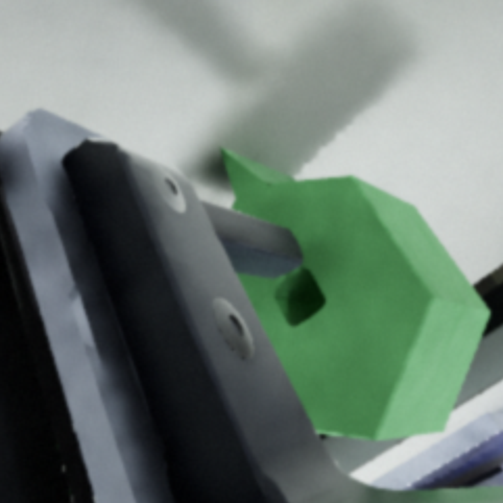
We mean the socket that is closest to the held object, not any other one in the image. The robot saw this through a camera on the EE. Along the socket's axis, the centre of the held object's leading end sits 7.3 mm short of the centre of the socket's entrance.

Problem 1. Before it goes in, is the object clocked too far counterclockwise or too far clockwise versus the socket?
clockwise
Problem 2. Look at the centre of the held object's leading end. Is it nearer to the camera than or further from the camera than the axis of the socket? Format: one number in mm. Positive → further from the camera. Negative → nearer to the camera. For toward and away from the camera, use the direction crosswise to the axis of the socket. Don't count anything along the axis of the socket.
0.9
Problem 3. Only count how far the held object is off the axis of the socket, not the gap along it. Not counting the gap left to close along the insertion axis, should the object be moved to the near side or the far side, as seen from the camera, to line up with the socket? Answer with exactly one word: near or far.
near
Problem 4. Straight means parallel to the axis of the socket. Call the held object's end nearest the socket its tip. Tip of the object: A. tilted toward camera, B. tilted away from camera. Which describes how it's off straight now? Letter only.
B
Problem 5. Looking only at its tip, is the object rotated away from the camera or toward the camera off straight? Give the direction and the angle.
Away from the camera, 7°
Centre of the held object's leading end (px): (283, 254)
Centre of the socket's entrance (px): (298, 296)
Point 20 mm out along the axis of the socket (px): (251, 287)
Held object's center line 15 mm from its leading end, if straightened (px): (246, 244)
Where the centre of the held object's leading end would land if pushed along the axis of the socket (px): (299, 258)
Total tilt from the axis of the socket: 7 degrees
